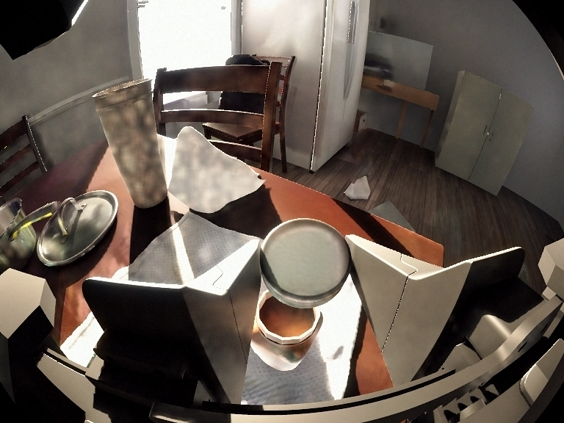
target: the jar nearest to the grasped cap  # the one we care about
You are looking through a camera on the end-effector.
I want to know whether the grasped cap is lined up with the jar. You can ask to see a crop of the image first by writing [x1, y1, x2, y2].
[250, 180, 440, 370]
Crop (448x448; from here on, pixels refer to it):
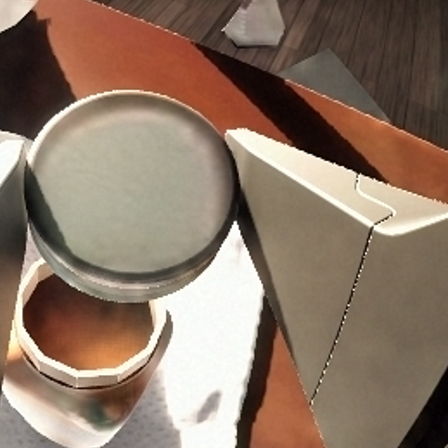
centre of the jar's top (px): (90, 306)
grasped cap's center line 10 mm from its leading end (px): (132, 183)
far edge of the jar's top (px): (103, 244)
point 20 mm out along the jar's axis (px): (97, 266)
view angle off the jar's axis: 25 deg
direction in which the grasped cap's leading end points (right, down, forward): [0.01, 0.63, 0.78]
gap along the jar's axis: 26.9 mm
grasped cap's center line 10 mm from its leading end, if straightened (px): (134, 175)
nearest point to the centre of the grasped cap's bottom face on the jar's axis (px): (99, 249)
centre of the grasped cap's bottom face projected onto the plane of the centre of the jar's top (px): (115, 267)

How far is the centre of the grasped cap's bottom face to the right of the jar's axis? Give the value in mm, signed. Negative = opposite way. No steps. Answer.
4.1

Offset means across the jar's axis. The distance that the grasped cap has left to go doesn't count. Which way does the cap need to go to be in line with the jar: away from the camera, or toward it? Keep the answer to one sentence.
It needs to go toward the camera.

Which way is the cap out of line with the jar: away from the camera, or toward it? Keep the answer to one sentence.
It is out of line away from the camera.

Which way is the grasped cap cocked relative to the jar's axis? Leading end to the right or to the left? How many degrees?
right, 1 deg

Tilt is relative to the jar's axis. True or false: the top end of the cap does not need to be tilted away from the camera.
False

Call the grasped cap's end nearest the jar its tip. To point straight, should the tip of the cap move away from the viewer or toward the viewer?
toward
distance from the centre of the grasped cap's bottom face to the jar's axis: 12.6 mm
